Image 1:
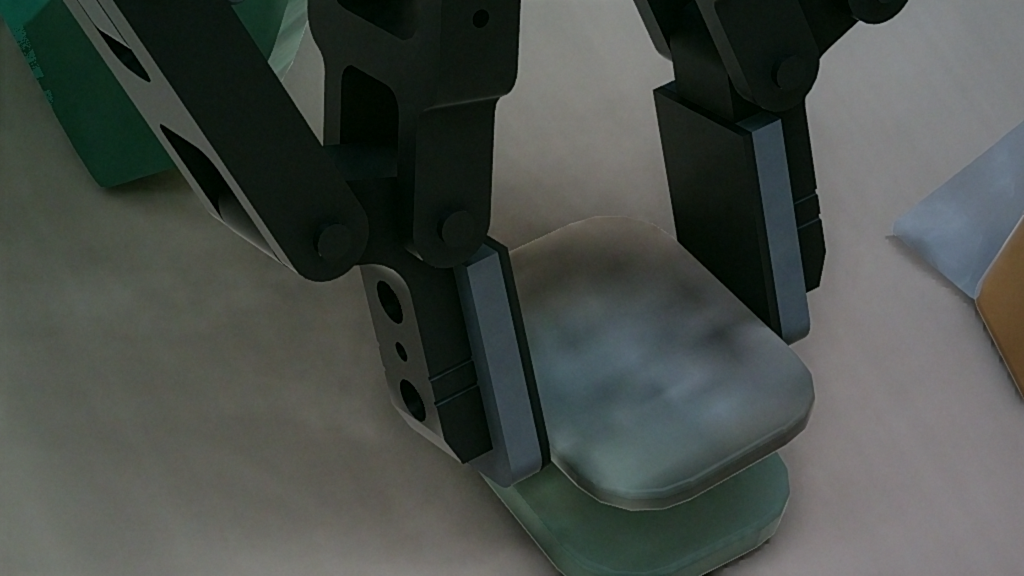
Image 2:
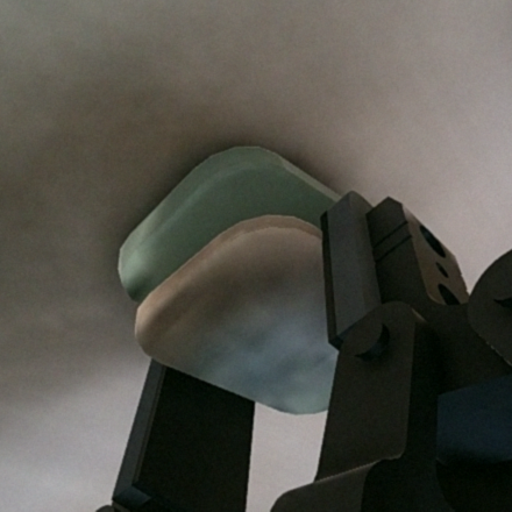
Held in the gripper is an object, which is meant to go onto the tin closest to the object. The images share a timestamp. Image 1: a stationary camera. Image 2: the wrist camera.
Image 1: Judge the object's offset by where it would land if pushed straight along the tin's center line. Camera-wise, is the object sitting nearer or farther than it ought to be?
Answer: nearer
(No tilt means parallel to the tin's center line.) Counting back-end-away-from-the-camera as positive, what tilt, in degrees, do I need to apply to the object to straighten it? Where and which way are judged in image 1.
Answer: -1.9 degrees
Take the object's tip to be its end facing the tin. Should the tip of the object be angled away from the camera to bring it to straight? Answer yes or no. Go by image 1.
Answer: yes
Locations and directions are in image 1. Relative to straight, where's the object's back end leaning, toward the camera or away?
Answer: It's leaning away from the camera.
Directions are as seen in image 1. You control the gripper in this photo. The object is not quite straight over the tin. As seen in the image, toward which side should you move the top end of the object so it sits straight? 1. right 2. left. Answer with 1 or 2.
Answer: 1
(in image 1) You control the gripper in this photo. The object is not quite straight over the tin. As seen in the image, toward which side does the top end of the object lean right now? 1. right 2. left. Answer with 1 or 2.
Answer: 2
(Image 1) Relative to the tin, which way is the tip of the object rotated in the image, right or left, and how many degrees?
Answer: Right, 10.0 degrees
